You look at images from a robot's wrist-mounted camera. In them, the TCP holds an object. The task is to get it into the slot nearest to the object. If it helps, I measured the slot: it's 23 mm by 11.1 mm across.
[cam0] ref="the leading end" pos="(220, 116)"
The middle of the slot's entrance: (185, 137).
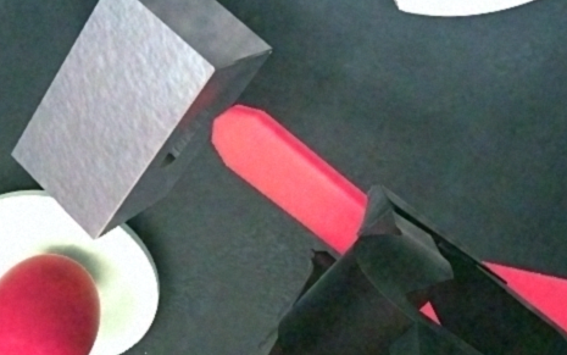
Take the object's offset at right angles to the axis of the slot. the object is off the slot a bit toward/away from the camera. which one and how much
toward, 3.3 mm
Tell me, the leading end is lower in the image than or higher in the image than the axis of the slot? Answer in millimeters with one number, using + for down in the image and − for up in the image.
-10.7
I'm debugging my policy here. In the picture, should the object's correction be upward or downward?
Downward
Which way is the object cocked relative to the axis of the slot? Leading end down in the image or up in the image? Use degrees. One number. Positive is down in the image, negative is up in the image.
1.1
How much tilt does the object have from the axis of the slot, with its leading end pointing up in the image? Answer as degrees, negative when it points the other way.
-1.1
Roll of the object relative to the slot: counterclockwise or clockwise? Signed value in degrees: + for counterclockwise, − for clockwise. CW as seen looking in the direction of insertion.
-0.3
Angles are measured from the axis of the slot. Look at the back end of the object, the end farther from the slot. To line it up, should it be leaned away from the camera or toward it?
Away
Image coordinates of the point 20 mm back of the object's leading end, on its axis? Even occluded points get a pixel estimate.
(276, 164)
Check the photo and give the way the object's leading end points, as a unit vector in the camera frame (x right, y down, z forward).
[-0.73, -0.62, 0.30]
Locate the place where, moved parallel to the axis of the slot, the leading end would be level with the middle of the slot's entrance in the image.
(210, 106)
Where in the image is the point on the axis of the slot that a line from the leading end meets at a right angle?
(195, 147)
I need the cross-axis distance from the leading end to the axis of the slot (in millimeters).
11.2
